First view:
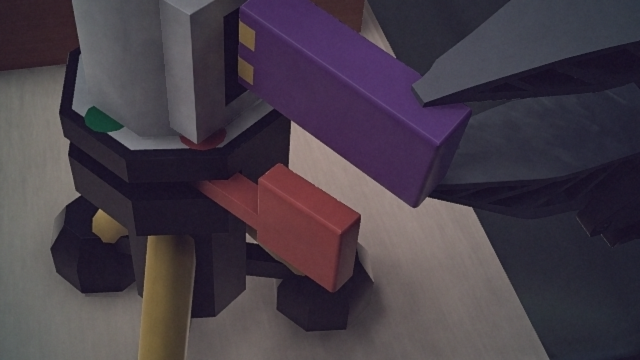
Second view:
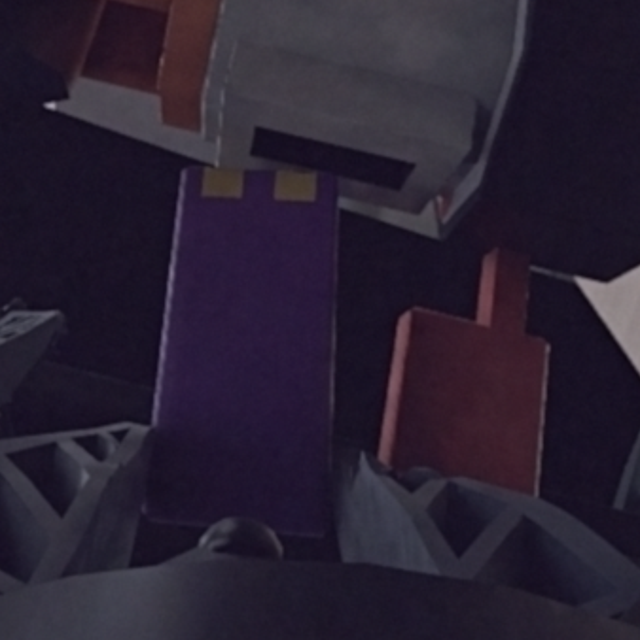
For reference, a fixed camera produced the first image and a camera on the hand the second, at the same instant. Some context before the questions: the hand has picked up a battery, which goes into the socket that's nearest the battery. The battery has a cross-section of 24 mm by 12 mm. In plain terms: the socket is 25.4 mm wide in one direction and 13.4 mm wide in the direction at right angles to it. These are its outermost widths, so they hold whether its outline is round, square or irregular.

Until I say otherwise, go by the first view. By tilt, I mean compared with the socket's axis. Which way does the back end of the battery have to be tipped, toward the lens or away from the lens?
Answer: Toward the lens

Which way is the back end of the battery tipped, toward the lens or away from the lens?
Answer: Away from the lens

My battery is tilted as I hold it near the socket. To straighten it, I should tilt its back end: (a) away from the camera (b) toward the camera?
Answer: b

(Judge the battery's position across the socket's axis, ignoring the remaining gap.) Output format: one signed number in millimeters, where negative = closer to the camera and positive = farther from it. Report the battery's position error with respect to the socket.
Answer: -8.6

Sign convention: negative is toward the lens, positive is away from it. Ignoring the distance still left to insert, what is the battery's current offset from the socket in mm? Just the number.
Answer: -8.6

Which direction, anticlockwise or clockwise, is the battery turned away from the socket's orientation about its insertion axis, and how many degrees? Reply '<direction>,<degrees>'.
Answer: anticlockwise,8

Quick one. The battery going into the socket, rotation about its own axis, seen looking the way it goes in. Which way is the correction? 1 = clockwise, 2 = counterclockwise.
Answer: 1

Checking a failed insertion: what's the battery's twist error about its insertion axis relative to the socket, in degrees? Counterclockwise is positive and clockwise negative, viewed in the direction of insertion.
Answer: 8°

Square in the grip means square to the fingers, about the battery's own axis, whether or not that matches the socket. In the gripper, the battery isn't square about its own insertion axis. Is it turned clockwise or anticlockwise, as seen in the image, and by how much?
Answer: anticlockwise, 8°

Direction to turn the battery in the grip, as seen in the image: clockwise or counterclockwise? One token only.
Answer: clockwise

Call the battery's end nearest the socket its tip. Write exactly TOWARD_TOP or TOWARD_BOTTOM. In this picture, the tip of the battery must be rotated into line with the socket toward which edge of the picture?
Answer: TOWARD_BOTTOM

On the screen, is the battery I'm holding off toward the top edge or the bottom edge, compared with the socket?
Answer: top

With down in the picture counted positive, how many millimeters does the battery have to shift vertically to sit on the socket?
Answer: 4.8 mm
